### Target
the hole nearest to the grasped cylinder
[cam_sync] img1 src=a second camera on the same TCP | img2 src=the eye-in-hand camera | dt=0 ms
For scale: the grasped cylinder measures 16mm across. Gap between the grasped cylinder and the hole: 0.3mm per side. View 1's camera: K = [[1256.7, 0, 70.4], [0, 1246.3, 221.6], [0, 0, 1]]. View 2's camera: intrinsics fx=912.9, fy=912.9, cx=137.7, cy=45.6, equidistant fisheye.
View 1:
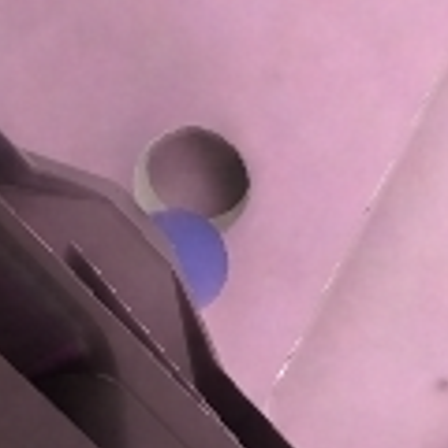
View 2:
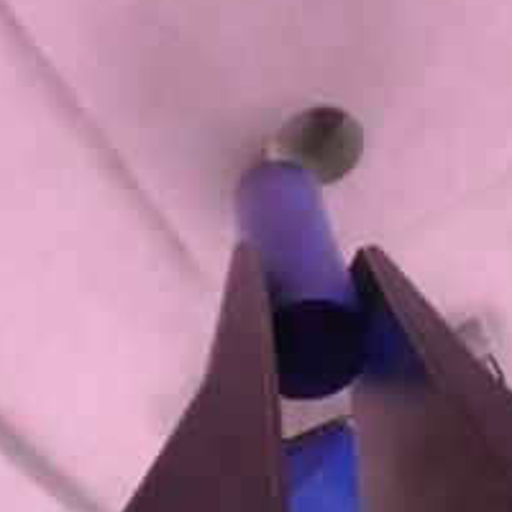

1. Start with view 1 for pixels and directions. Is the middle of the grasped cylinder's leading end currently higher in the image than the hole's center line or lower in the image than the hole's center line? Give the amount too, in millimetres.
lower, 10.7 mm
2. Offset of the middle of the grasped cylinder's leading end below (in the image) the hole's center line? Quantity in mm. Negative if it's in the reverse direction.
10.7
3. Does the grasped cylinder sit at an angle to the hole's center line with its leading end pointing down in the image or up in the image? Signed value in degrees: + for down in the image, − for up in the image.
8
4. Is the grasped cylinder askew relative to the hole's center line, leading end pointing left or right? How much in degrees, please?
right, 10°
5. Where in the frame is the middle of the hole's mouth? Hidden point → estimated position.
[191, 184]
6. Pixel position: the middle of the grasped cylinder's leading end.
[175, 262]
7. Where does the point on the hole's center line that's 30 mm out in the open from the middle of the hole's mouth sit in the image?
[167, 231]
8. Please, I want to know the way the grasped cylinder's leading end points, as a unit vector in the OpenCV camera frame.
[0.36, -0.07, 0.93]
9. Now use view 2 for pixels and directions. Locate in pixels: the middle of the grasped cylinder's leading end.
[276, 200]
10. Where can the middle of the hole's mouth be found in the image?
[317, 147]
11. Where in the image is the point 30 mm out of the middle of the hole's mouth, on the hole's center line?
[352, 256]
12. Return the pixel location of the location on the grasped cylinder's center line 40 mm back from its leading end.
[303, 318]
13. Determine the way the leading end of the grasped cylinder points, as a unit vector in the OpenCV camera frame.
[0.05, -0.24, 0.97]
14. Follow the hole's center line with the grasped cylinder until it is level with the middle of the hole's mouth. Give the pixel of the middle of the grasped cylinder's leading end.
[272, 184]
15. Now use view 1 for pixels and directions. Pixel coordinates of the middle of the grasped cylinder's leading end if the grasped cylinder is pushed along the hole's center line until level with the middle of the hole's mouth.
[179, 253]
